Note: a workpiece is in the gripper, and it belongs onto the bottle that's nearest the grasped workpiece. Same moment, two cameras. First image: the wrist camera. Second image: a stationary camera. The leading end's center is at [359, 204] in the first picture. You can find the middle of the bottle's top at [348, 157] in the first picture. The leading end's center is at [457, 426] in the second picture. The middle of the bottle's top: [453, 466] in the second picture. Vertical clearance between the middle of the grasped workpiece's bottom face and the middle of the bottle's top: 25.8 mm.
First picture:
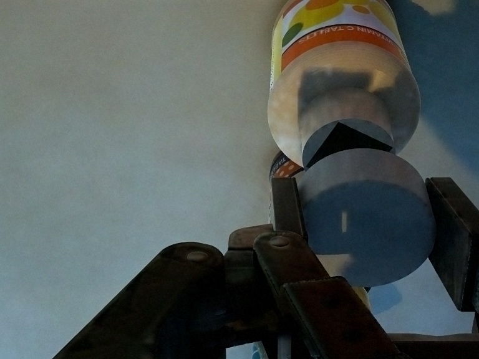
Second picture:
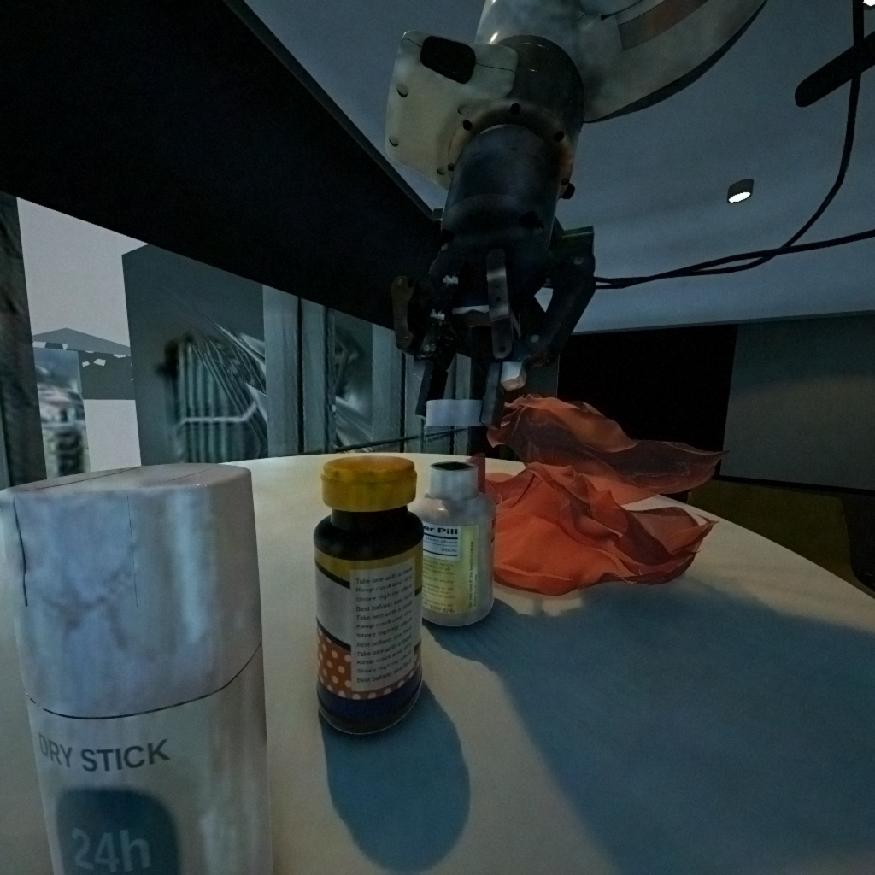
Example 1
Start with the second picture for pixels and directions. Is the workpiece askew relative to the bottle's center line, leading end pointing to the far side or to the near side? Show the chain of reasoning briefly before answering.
If it were straight, the workpiece would be seen about 86° from end-on
It's seen about 90° from end-on
Its tail end leans 90 - 86 = 4° to the far side, so its leading end points to the near side
Answer: Near side
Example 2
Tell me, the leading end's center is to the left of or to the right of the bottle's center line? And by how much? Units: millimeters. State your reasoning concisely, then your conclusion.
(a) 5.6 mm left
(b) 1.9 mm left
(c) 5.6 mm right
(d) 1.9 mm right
Leading end at [457, 426], bottle at [453, 466]
Gap along the axis ≈ 25.8 mm
Pushed straight on, it lands at [456, 465]
Its miss has a component of 2.9 px right
Scale that way ≈ 1.55 px/mm
Offset = 2.9 / 1.55 = 1.9 mm
Answer: d
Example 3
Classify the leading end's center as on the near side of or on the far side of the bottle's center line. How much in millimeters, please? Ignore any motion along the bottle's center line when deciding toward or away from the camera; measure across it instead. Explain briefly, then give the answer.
The second picture: leading end at [457, 426], bottle at [453, 466]
The first picture: leading end at [359, 204], bottle at [348, 157]
Let g be the gap along the axis, d the offset away from the second picture's camera, and s the offset to the right in the second picture
s ≈ 1.9 mm
In the second picture it looks 25.5 mm out along the axis: 0.98 g + 0.2 d = 25.5
In the first picture it looks 14.3 mm out along the axis: 0.61 g - 0.77 d - 0.19 s = 14.3
Solving: g = 25.7 mm, d = 1.4 mm
Answer: Far side, 1.4 mm
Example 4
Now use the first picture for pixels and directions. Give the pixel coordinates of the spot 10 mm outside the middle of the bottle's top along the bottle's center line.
[350, 176]
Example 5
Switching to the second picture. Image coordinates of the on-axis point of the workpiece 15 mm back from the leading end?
[457, 402]
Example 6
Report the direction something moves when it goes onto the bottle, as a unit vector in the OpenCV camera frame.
[-0.01, 0.99, 0.11]
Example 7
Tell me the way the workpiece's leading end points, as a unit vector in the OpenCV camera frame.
[-0.01, 1.00, 0.04]
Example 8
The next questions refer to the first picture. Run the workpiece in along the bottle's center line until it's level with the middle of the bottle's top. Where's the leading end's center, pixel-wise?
[352, 152]
